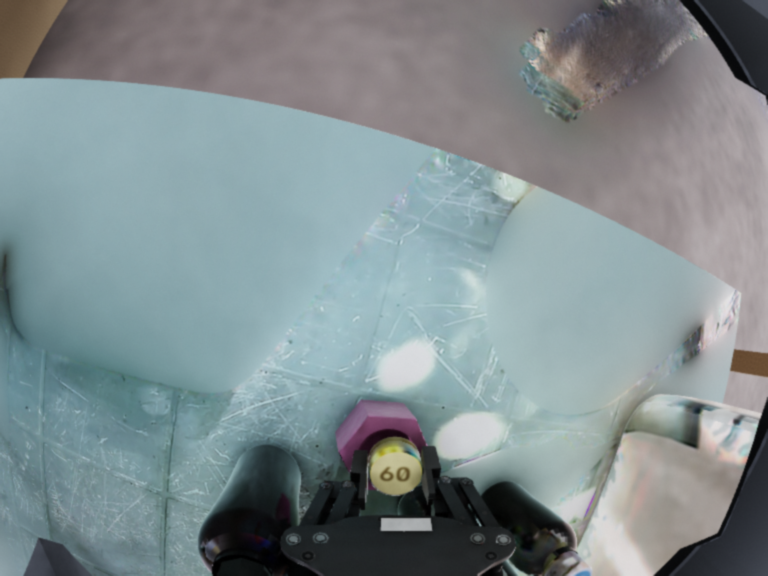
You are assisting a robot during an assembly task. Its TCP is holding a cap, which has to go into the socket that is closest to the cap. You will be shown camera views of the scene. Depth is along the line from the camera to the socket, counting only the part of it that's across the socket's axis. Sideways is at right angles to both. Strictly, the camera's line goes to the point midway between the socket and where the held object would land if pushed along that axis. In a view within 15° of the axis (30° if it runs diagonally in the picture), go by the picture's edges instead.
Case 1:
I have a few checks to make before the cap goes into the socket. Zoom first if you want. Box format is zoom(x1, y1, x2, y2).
zoom(320, 400, 430, 510)
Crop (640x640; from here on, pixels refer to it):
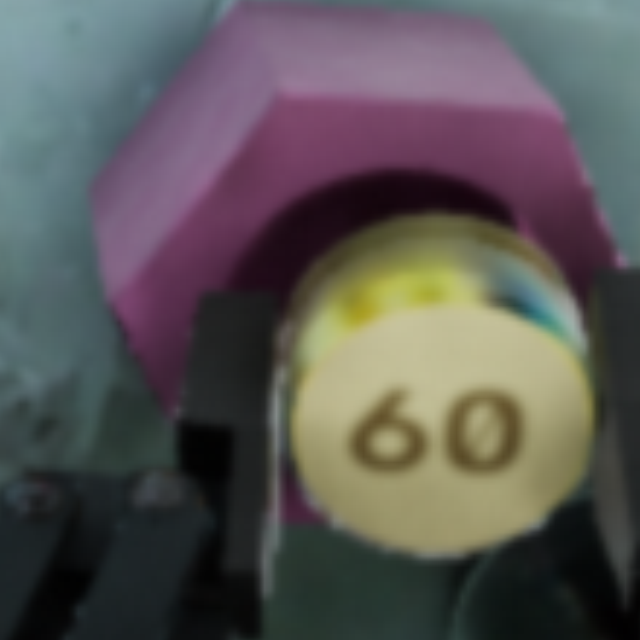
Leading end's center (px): (432, 344)
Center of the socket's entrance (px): (388, 324)
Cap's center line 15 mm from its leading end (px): (437, 419)
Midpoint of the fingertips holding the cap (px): (431, 347)
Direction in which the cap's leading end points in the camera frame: [-0.01, -0.01, 1.00]
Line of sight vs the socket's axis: 27 deg
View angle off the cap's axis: 27 deg
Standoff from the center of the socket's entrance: 0.6 cm
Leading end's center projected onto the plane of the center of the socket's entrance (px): (420, 321)

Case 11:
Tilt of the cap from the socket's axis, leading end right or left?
Right

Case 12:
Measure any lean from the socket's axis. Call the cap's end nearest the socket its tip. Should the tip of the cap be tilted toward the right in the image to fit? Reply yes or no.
no
